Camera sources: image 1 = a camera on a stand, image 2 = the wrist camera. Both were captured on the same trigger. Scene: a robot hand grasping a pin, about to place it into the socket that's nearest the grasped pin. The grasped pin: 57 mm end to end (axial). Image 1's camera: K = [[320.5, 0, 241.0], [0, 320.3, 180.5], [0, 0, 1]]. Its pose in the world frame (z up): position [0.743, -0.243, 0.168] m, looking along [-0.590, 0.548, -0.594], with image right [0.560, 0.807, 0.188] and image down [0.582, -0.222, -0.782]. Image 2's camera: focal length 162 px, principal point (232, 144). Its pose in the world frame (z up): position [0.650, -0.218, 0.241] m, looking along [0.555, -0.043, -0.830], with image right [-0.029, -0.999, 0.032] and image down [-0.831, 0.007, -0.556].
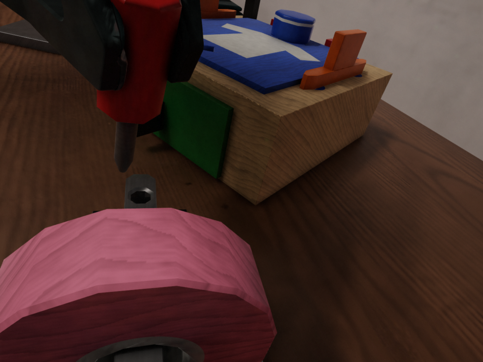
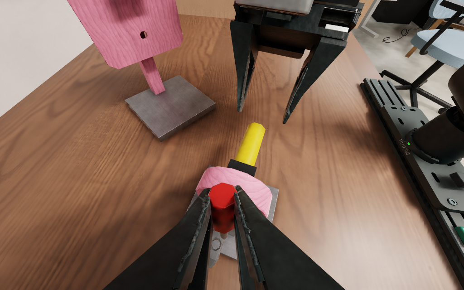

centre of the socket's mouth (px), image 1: (140, 195)
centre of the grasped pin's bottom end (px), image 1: (122, 169)
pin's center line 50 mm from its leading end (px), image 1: (138, 19)
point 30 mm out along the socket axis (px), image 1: (140, 122)
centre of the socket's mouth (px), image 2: (215, 243)
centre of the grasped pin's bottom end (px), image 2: (224, 237)
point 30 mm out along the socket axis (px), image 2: (213, 241)
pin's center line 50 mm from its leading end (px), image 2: (223, 201)
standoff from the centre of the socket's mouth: 15.4 mm
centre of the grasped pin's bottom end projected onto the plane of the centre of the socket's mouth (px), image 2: (224, 239)
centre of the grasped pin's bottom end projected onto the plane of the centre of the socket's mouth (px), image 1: (124, 205)

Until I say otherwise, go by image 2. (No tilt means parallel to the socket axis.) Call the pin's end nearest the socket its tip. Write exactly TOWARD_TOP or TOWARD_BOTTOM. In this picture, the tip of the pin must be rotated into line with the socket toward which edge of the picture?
TOWARD_TOP

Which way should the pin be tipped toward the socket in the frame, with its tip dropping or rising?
rising

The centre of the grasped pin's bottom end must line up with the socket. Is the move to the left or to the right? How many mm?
left, 7.0 mm

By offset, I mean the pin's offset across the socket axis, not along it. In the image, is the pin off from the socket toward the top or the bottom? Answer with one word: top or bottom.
top

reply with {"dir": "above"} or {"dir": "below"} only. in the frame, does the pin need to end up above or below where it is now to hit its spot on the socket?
{"dir": "below"}
